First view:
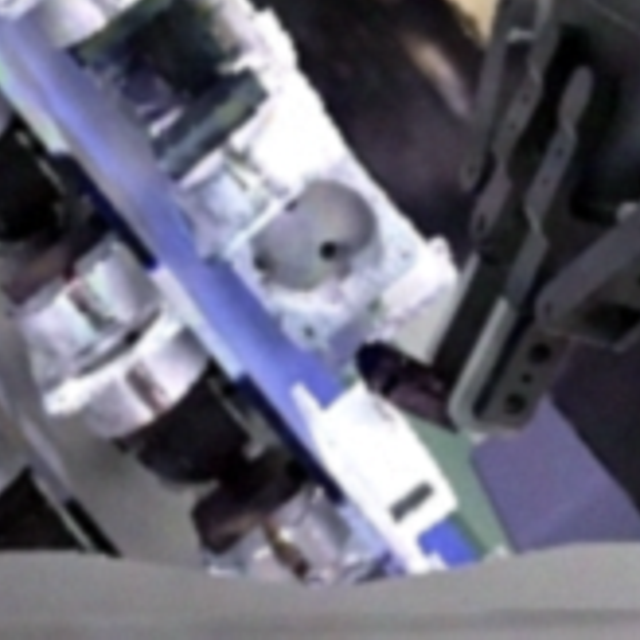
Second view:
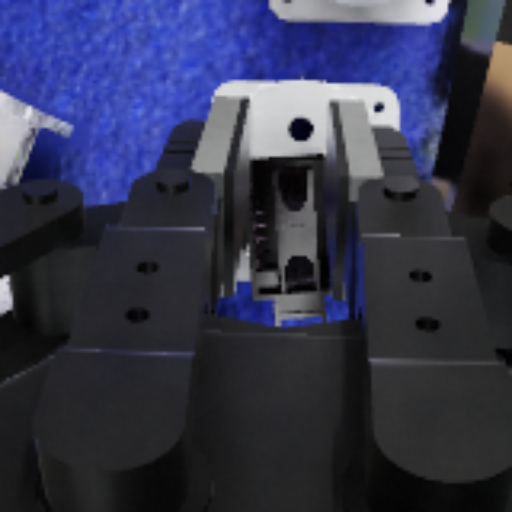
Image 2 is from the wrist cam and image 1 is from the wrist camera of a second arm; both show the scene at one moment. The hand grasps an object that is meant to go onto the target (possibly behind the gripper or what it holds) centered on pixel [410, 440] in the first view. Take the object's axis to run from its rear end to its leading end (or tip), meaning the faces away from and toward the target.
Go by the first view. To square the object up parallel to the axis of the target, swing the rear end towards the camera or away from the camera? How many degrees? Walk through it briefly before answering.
If it were straight, the object would be seen about 85° from end-on
It's seen about 71° from end-on
Its rear end leans 85 - 71 = 14° towards the camera, so its leading end points away from the camera
So: 14° away

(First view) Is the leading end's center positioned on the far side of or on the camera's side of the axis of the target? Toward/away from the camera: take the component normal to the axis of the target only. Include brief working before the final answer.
Leading end at (404, 395), target at (410, 440)
Gap along the axis ≈ 6.3 mm
Pushed straight on, it lands at (385, 410)
Its miss has a component of 2.6 px towards the camera
Scale that way ≈ 0.35 px/mm
Offset = 2.6 / 0.35 = 7.4 mm
So: camera's side
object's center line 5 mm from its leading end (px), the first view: (415, 381)
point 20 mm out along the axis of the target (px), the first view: (469, 394)
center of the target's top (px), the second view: (299, 172)
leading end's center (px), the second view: (292, 229)
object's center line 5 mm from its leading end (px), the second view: (292, 236)
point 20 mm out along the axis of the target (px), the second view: (294, 159)
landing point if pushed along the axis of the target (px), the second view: (294, 231)
